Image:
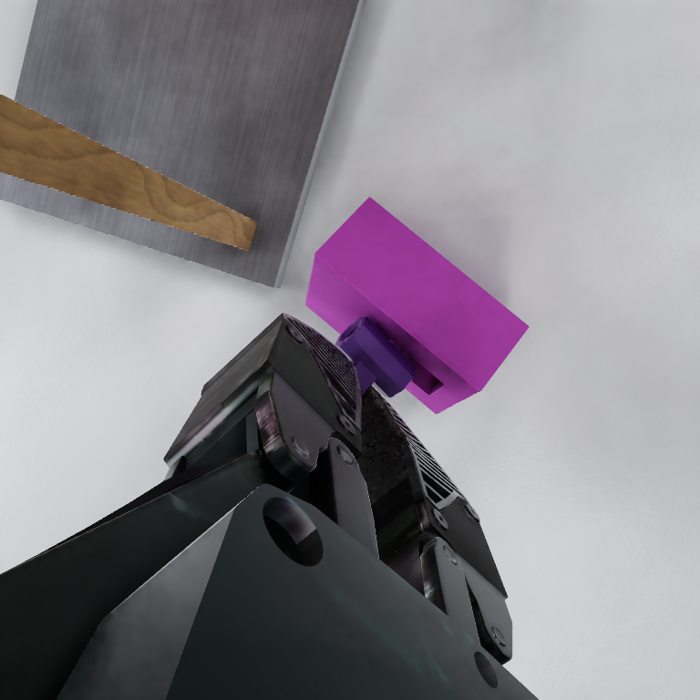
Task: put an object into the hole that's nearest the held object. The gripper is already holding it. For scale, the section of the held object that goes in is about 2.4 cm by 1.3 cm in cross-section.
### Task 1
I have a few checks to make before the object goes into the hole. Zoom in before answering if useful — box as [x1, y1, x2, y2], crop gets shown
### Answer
[280, 220, 490, 430]
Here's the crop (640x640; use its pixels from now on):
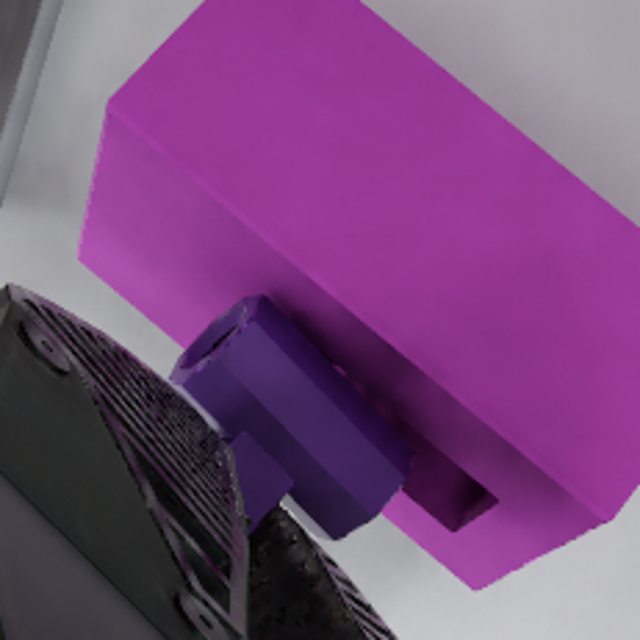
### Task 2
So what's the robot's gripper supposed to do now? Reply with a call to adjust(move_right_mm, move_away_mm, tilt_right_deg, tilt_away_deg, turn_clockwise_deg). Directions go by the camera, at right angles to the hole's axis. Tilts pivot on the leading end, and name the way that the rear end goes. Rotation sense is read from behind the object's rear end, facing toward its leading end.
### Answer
adjust(7.7, 7.8, 2, -5, -18)
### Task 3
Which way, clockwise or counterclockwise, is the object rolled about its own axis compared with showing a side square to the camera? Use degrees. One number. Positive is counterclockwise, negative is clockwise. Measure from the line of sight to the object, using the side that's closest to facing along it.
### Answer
-16
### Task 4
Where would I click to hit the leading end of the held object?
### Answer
(331, 374)
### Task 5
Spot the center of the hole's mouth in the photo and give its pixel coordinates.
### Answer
(374, 433)
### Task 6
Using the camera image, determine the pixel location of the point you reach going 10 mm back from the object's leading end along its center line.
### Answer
(269, 442)
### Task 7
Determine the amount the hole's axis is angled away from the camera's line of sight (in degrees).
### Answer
70
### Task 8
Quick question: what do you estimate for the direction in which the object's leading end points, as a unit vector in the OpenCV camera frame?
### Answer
[0.66, -0.72, 0.20]
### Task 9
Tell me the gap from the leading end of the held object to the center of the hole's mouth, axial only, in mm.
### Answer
0.8
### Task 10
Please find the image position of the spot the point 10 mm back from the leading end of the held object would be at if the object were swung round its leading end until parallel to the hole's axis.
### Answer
(273, 442)
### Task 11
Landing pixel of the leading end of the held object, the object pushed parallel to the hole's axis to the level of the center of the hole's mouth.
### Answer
(335, 368)
